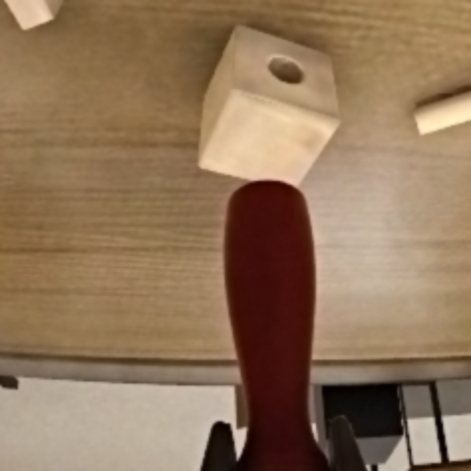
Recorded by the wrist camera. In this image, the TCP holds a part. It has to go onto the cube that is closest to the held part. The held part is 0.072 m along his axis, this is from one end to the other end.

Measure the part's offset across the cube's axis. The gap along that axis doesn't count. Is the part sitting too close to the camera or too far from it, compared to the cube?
Too close

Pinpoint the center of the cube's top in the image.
(266, 146)

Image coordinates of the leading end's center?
(267, 205)

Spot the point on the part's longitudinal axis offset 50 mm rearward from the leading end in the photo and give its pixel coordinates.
(277, 425)

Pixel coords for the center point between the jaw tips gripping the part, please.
(285, 438)

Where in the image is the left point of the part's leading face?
(226, 206)

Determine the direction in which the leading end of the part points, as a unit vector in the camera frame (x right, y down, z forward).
[-0.10, -0.79, 0.60]

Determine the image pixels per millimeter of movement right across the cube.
3.9

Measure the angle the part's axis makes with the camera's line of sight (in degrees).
50°

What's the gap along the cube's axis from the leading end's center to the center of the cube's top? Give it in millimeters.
25.7 mm

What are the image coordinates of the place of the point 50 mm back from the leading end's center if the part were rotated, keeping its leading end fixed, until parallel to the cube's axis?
(273, 426)

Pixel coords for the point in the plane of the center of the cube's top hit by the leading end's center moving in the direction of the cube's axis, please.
(266, 125)

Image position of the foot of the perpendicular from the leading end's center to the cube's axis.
(267, 225)
